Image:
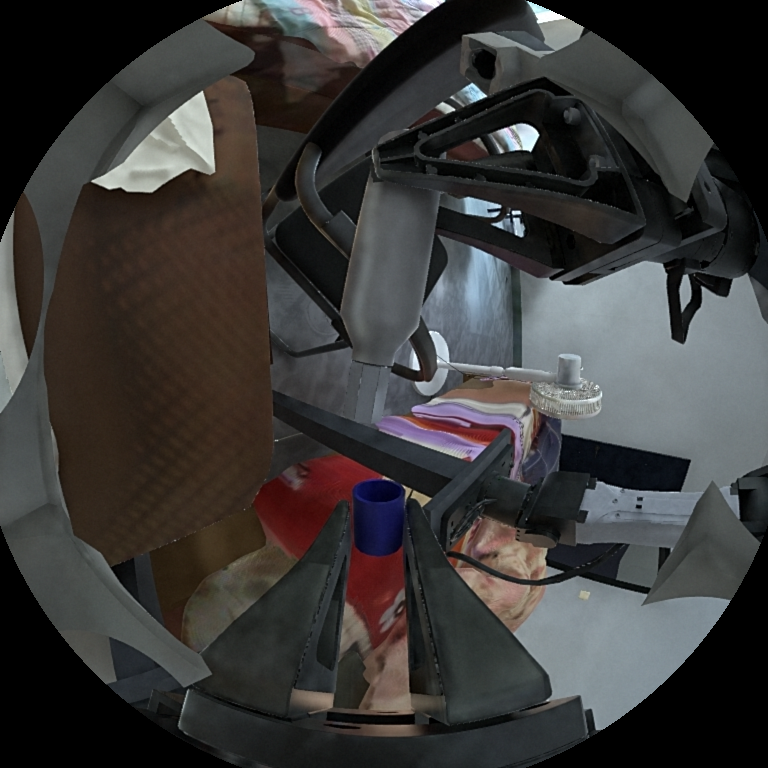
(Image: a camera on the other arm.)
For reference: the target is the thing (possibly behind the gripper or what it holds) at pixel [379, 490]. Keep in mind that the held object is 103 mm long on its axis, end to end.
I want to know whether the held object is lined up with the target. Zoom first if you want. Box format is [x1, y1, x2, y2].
[230, 250, 540, 560]
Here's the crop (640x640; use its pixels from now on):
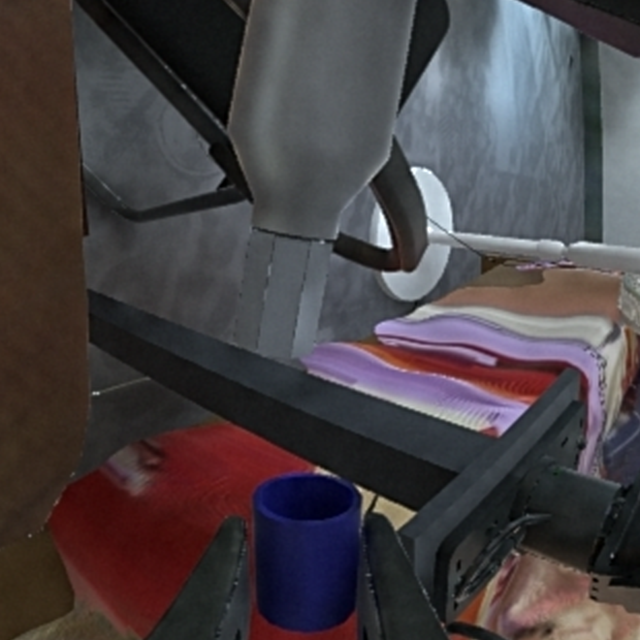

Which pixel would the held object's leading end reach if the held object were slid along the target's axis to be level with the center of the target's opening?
[273, 474]

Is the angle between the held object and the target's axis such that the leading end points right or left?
left

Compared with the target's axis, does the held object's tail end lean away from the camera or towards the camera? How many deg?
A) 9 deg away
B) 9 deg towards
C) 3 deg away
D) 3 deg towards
D

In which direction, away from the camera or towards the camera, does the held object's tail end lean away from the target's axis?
towards

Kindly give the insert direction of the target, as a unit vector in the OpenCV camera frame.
[-0.02, 0.99, 0.12]

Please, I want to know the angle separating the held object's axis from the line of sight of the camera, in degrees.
74

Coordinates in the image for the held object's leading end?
[272, 344]

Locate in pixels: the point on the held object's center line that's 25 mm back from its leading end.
[298, 192]

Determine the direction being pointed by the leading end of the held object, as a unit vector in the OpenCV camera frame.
[-0.18, 0.97, 0.16]

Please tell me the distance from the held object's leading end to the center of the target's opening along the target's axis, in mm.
23.5

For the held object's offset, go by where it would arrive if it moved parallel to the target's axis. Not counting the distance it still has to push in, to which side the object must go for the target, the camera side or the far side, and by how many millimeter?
To the camera side, 8.4 mm.

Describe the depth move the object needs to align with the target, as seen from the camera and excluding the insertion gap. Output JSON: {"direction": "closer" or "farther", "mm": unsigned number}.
{"direction": "closer", "mm": 8.4}

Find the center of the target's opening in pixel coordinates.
[307, 497]
